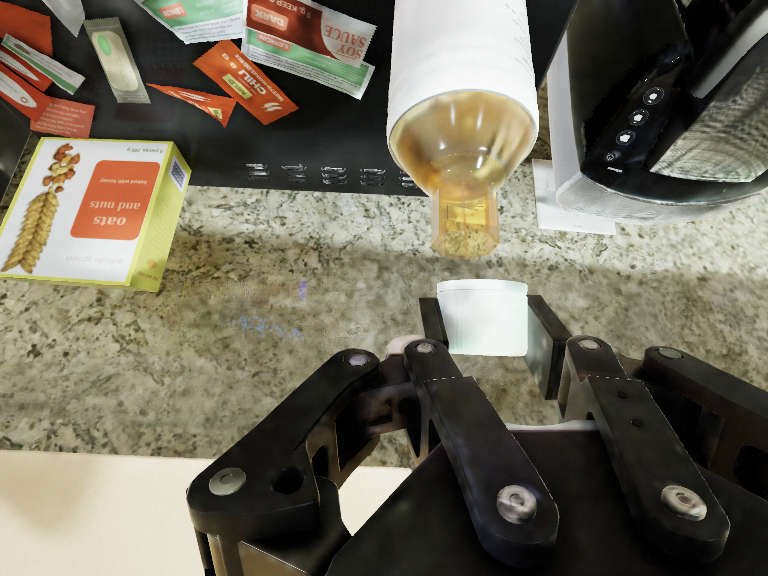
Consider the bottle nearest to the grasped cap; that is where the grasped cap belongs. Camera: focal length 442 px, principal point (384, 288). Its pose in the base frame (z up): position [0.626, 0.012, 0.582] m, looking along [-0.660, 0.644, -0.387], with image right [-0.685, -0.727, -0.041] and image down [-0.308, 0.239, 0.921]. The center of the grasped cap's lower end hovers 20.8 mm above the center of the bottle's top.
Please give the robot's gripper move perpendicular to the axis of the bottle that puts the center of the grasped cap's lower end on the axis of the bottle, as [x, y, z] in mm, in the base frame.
[-3.7, 8.6, 0.0]

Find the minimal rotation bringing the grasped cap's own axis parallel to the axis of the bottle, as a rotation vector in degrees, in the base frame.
[11, 11, 0]

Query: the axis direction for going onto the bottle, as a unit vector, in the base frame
[0.00, 0.00, -1.00]

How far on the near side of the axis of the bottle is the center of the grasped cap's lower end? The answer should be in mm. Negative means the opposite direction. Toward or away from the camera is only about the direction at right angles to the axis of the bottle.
+7.7

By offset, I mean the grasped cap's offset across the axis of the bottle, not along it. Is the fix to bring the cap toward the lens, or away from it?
Away from the lens, 7.7 mm.

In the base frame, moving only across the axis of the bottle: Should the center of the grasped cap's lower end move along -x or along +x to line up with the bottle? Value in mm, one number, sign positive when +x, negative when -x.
-3.7

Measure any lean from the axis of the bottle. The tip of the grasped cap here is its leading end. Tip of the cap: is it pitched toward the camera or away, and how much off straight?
Toward, 16°

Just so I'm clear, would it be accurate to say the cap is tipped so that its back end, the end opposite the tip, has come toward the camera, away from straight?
No

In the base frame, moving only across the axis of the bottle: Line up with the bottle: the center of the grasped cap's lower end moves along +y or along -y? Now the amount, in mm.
8.6 mm +y

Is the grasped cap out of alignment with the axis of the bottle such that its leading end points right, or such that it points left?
right

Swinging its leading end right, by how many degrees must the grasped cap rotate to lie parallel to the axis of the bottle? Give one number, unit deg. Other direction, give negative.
-3
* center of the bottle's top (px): (464, 245)
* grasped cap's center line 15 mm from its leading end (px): (480, 326)
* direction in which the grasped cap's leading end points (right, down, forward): [0.04, -0.99, 0.12]
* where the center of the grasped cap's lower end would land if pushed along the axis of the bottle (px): (478, 234)
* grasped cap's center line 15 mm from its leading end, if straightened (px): (482, 324)
